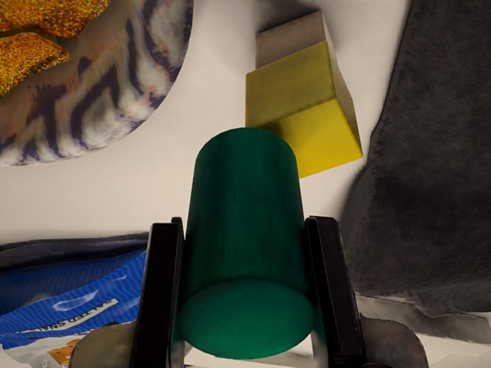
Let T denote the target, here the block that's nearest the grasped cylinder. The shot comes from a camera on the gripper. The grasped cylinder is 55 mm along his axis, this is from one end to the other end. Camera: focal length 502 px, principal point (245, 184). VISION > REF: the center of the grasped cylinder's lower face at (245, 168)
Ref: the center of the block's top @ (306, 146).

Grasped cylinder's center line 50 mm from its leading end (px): (249, 306)
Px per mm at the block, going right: 3.2
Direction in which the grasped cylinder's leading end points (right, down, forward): [-0.01, -0.64, 0.76]
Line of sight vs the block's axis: 46°
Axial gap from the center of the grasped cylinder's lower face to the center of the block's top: 10.1 mm
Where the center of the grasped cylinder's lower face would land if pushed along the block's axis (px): (244, 144)

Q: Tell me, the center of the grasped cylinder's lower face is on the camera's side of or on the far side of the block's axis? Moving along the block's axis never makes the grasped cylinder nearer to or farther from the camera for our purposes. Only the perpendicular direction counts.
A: Camera's side

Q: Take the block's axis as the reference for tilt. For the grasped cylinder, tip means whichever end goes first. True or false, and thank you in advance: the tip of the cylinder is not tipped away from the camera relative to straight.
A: False

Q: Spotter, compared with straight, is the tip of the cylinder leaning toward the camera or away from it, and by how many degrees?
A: Away from the camera, 10°
